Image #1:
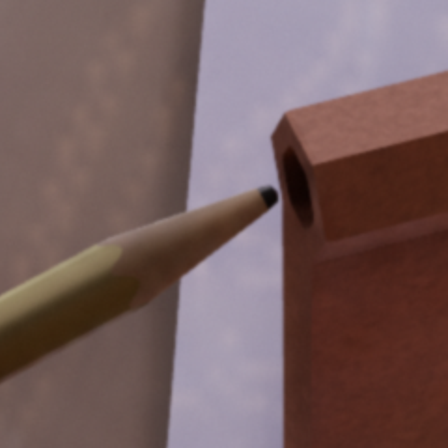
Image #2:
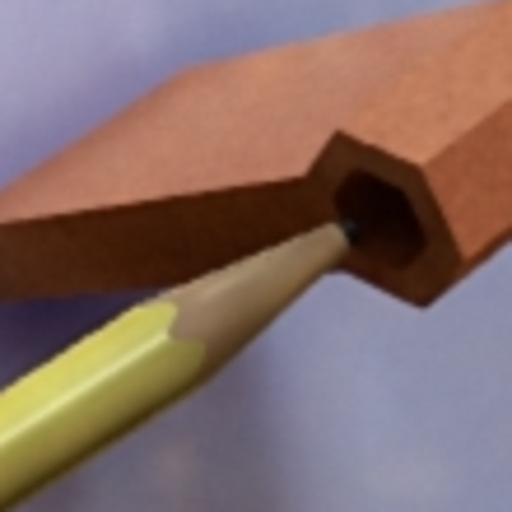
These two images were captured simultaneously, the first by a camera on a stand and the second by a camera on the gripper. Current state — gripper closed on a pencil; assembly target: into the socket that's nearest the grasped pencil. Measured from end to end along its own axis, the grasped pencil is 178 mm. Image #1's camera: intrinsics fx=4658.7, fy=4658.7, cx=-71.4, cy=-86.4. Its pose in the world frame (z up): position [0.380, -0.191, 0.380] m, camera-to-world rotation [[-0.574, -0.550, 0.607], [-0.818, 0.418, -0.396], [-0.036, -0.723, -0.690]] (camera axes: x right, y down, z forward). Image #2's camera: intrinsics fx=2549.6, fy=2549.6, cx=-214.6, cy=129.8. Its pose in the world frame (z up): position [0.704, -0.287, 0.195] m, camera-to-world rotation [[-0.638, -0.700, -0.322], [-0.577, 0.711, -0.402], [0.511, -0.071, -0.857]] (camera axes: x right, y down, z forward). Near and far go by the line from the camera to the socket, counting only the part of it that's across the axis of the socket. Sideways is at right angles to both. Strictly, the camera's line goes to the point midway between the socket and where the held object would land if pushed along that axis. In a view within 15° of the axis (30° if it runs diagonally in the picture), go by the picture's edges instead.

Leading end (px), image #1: (277, 191)
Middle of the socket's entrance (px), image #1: (298, 188)
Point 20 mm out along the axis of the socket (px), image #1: (96, 239)
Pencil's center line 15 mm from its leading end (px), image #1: (137, 266)
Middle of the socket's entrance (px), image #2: (379, 220)
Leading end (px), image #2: (357, 225)
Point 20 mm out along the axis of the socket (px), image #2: (194, 358)
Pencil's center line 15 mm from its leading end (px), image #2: (189, 334)
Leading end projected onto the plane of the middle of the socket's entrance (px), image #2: (373, 213)
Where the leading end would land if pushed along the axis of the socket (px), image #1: (296, 186)

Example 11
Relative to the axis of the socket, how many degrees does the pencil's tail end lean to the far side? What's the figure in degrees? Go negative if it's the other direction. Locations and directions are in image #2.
18

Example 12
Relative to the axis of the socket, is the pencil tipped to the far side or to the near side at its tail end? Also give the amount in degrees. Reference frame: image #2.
Far side, 18 deg

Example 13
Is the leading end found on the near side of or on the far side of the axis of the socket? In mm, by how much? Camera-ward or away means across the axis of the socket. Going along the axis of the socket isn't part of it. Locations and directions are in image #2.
0 mm

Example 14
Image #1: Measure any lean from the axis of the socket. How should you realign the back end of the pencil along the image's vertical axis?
Tilt it up

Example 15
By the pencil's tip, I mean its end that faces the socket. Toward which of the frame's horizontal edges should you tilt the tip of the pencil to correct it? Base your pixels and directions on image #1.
Toward the bottom edge
